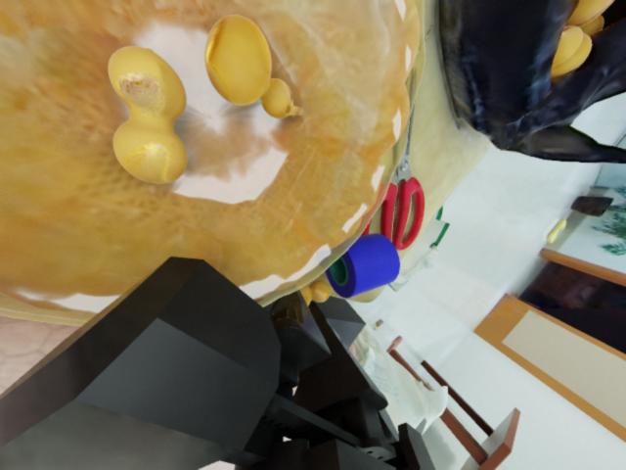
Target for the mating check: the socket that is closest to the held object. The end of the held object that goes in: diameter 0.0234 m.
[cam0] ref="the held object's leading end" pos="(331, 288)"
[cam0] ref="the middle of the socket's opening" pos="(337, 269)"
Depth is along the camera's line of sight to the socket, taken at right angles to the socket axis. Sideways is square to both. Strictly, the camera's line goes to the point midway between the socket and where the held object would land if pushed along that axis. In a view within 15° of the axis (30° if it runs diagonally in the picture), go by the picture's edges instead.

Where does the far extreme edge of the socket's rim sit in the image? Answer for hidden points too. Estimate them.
(331, 271)
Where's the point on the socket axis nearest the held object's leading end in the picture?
(328, 271)
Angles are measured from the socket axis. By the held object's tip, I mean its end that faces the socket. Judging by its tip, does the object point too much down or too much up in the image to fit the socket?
down
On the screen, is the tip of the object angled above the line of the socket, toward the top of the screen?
No
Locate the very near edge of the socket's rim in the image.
(344, 266)
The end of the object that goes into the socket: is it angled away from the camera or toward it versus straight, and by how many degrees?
Toward the camera, 15°
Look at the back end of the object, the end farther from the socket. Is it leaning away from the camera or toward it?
Away
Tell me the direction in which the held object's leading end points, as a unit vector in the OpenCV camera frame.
[0.98, -0.14, 0.15]
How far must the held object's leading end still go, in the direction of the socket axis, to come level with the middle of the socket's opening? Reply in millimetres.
10.2 mm
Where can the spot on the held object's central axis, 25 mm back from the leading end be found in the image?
(303, 294)
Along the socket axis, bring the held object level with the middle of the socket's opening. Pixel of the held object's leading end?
(340, 285)
